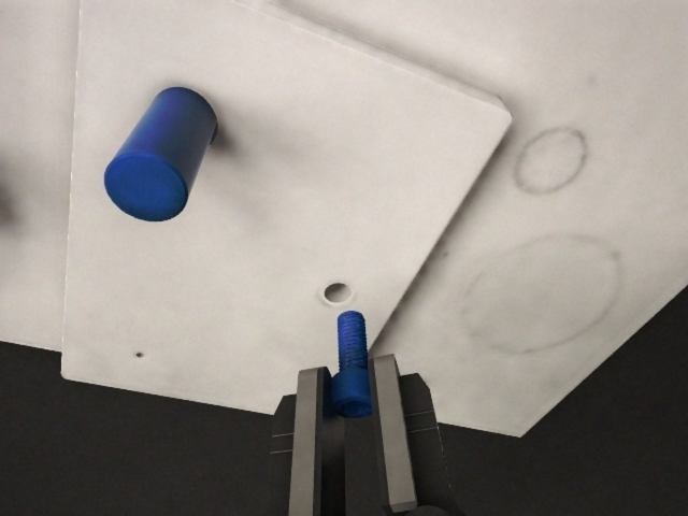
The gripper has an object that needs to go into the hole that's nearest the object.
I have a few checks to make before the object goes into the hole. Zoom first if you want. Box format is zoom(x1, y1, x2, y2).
zoom(190, 210, 420, 440)
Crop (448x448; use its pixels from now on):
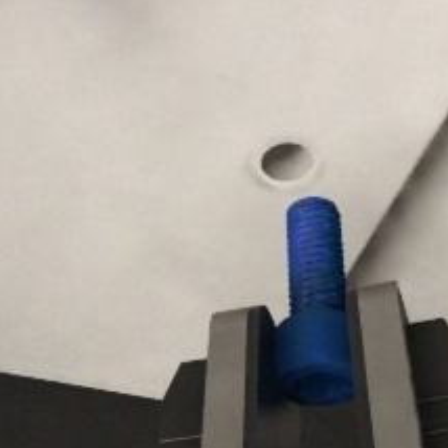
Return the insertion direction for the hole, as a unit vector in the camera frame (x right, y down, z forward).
[-0.05, -0.63, 0.78]
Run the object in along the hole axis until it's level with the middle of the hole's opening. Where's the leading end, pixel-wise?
(305, 126)
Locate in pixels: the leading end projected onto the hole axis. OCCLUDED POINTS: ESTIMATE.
(293, 250)
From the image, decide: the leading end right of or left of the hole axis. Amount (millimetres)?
right, 3.5 mm
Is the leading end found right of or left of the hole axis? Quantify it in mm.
right, 3.5 mm
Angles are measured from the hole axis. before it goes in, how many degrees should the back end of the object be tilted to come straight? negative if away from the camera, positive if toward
+8°
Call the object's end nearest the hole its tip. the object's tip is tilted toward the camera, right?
yes
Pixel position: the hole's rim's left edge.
(261, 165)
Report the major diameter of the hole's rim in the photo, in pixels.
52 px
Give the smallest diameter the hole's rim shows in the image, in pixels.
38 px
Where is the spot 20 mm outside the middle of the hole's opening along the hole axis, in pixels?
(292, 249)
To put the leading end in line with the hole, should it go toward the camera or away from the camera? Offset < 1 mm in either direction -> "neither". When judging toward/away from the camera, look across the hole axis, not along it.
away
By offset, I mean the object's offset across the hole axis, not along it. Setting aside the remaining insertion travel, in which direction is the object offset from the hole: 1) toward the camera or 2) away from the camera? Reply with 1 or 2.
1
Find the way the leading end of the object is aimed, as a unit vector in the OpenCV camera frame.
[-0.04, -0.73, 0.68]
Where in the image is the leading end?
(313, 213)
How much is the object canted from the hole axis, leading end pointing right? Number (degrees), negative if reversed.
1
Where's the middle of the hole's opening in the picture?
(287, 163)
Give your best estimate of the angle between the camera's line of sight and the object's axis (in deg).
54°
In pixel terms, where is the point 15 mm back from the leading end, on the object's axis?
(318, 299)
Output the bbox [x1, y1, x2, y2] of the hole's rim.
[261, 143, 313, 181]
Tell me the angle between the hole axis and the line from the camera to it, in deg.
43°
